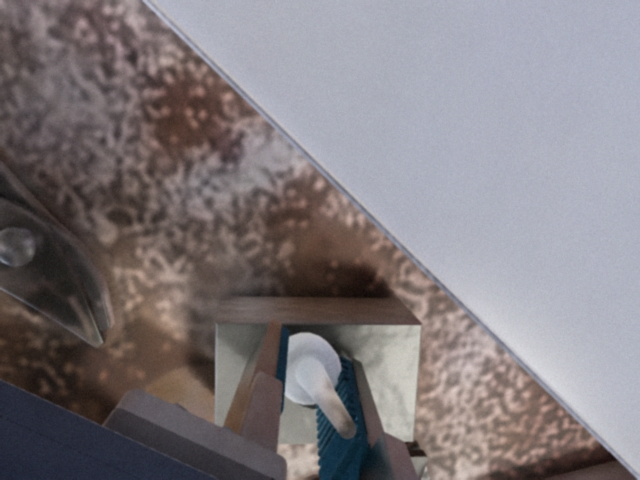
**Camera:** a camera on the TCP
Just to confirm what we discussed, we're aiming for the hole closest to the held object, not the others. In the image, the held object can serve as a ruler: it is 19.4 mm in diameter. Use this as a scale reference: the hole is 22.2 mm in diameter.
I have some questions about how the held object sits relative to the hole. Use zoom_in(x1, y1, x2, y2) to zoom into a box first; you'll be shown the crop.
zoom_in(120, 190, 410, 480)
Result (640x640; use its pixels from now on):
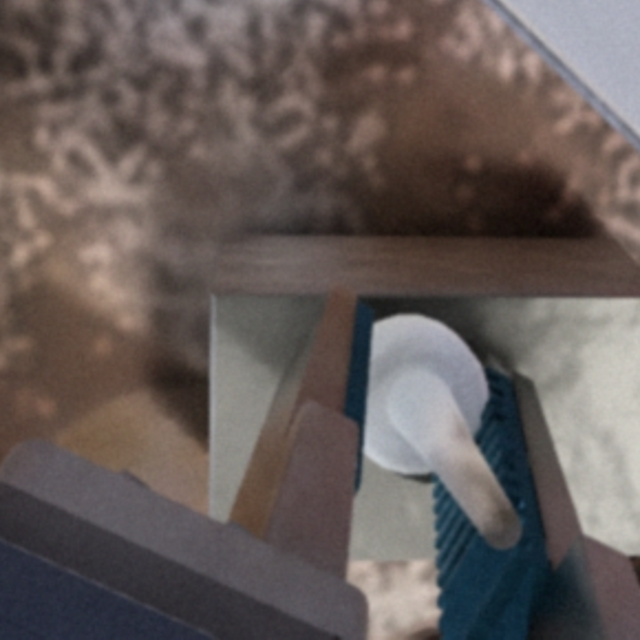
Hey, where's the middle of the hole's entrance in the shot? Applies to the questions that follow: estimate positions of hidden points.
(439, 411)
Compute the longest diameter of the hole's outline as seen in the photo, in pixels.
156 px
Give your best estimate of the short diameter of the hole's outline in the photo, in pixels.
144 px
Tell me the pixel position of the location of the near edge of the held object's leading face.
(388, 315)
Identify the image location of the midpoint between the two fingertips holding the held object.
(406, 383)
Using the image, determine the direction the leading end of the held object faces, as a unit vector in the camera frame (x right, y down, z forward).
[-0.14, 0.06, 0.99]
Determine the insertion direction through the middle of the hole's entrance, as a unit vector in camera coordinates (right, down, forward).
[-0.11, -0.16, 0.98]
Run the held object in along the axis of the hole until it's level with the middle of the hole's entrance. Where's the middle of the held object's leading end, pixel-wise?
(404, 376)
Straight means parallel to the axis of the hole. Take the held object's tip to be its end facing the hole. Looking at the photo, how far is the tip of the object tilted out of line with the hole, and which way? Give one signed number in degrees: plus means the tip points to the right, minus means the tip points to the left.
-5°
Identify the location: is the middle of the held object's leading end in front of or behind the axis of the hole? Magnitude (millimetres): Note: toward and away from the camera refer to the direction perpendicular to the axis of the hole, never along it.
in front, 6.4 mm
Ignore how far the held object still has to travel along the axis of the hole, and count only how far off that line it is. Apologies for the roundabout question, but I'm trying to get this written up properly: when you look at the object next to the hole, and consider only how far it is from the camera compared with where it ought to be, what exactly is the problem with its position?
It's too close to the camera
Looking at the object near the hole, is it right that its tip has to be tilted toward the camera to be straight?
Yes
